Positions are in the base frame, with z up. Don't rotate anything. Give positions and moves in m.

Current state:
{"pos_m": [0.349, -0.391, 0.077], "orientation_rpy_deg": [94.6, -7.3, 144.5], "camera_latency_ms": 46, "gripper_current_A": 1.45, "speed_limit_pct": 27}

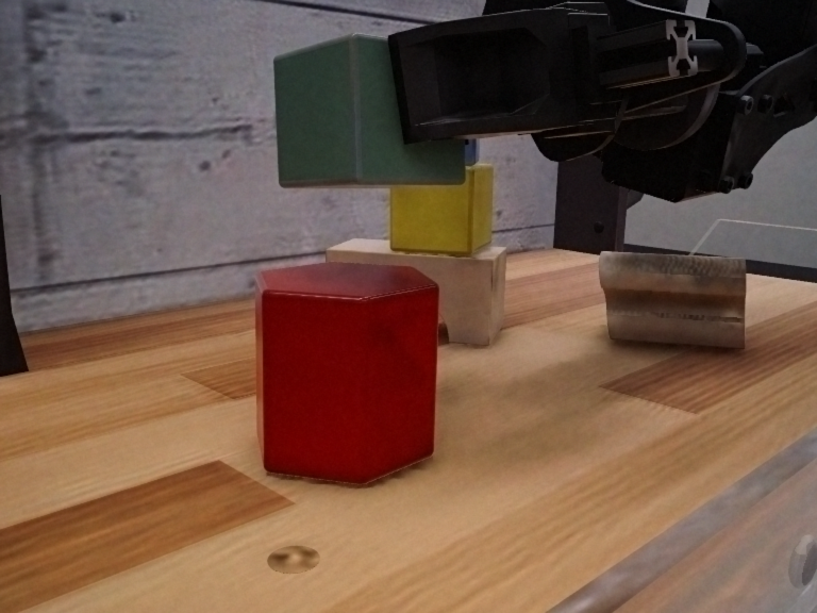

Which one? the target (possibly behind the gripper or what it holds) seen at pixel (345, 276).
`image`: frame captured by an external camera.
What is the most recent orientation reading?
[94.6, -7.3, 144.5]
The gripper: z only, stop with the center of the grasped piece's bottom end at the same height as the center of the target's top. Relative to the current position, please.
[0.000, 0.000, -0.020]
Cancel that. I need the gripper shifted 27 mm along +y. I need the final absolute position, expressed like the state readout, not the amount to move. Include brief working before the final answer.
Now at [0.349, -0.391, 0.077]
Move by [0.000, 0.027, 0.000]
x: 0.349 + 0.000 = 0.349
y: -0.391 + 0.027 = -0.364
z: 0.077 + 0.000 = 0.077
So: [0.349, -0.364, 0.077]
